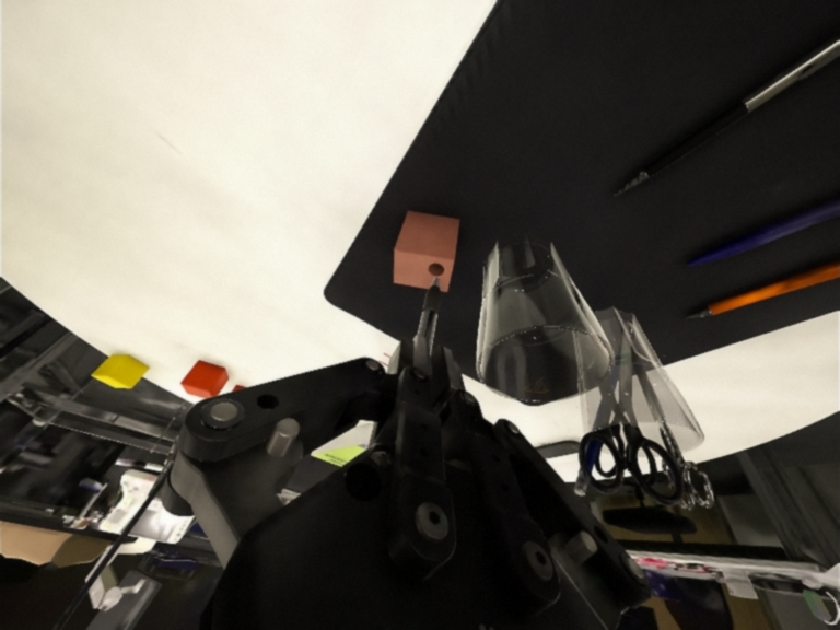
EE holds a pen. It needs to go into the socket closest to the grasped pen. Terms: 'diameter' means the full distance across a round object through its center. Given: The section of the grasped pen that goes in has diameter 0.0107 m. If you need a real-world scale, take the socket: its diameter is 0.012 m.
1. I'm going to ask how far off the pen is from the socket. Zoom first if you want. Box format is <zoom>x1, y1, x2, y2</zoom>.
<zoom>380, 220, 490, 330</zoom>
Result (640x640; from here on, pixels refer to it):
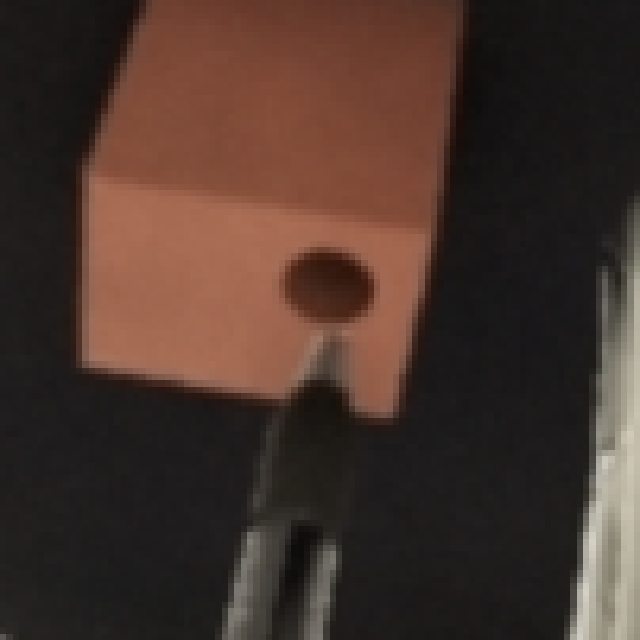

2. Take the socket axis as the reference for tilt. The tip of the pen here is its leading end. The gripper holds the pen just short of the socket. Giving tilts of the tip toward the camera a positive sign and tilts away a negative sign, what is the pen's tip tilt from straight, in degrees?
-5°

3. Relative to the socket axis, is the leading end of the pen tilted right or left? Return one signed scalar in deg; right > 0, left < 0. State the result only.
1

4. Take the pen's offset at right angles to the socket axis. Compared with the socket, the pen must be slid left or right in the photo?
Left

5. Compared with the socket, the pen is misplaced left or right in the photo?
Right

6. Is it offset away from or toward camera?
Away

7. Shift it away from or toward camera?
Toward

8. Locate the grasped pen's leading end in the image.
x=333, y=339

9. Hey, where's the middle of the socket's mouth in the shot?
x=328, y=287

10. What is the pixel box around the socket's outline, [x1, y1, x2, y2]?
[281, 250, 374, 323]

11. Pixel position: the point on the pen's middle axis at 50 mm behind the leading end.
x=277, y=615

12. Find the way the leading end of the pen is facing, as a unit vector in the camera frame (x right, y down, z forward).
[0.16, -0.68, 0.72]

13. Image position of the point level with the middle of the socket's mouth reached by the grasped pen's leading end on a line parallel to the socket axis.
x=338, y=312
